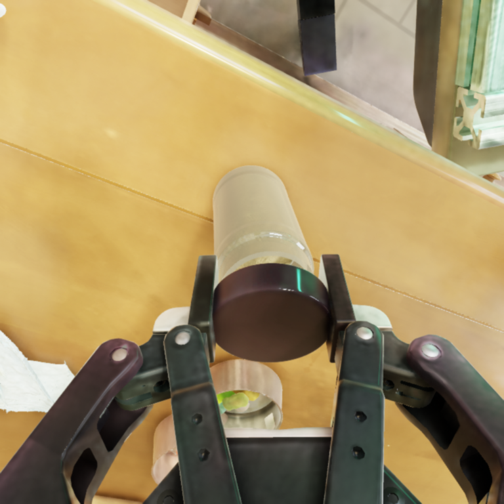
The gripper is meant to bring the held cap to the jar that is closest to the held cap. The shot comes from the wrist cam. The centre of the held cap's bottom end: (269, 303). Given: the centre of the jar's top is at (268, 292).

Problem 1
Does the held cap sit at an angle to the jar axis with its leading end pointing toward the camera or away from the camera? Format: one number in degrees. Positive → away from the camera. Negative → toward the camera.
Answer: -10
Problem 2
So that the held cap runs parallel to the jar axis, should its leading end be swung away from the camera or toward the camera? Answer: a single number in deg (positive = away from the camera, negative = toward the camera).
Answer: +10
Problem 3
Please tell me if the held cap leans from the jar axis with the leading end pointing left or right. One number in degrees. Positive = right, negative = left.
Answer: +7
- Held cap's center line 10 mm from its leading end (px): (270, 325)
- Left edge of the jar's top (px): (219, 302)
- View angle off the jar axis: 39°
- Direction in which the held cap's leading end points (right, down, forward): [0.00, -0.69, 0.72]
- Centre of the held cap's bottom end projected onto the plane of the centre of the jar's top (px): (267, 292)
